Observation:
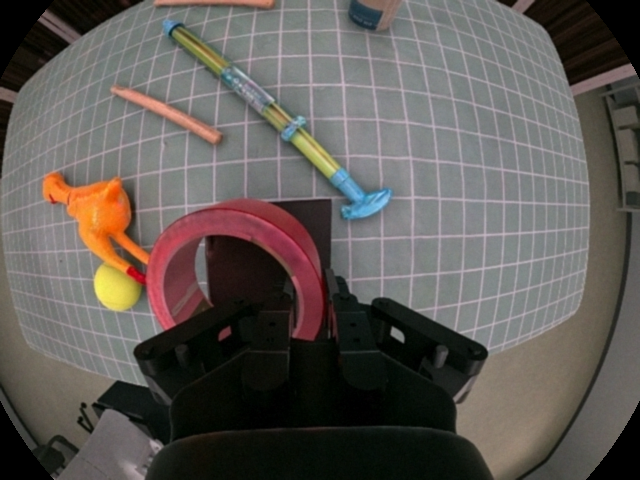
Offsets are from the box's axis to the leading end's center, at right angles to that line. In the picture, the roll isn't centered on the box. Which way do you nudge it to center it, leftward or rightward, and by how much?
Rightward, 12 mm

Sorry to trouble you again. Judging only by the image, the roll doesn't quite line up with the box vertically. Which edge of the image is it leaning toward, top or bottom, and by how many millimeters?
Top, 6 mm

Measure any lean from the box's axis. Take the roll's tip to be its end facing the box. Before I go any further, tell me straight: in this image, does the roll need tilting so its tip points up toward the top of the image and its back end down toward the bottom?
No

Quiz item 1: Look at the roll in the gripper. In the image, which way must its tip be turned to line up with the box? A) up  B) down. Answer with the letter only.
B

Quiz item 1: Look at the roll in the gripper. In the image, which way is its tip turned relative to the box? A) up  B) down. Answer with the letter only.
A
